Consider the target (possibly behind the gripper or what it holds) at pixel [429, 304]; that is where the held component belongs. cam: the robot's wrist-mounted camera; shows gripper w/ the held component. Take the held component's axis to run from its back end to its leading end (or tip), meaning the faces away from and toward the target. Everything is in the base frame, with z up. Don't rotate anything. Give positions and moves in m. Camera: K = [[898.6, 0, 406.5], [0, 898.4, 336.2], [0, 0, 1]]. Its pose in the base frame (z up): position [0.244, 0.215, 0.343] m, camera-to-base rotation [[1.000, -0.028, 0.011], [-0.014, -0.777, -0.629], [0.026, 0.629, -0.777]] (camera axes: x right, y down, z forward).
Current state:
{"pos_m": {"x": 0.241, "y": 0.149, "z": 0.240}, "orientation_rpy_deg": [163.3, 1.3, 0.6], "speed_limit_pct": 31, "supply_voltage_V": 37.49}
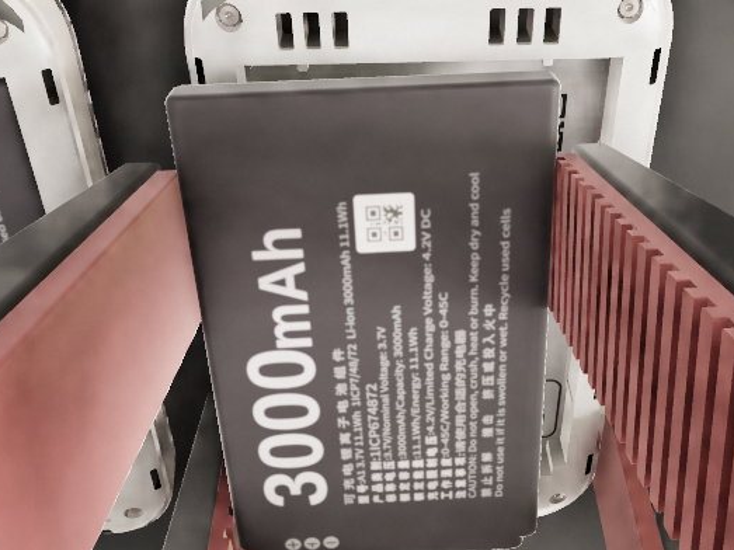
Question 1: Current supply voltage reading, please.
37.49 V

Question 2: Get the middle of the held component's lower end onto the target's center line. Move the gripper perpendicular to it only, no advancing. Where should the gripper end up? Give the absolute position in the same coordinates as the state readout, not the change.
{"x": 0.249, "y": 0.149, "z": 0.240}

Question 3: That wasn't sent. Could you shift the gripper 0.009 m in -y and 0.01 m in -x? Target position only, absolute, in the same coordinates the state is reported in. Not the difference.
{"x": 0.231, "y": 0.140, "z": 0.240}
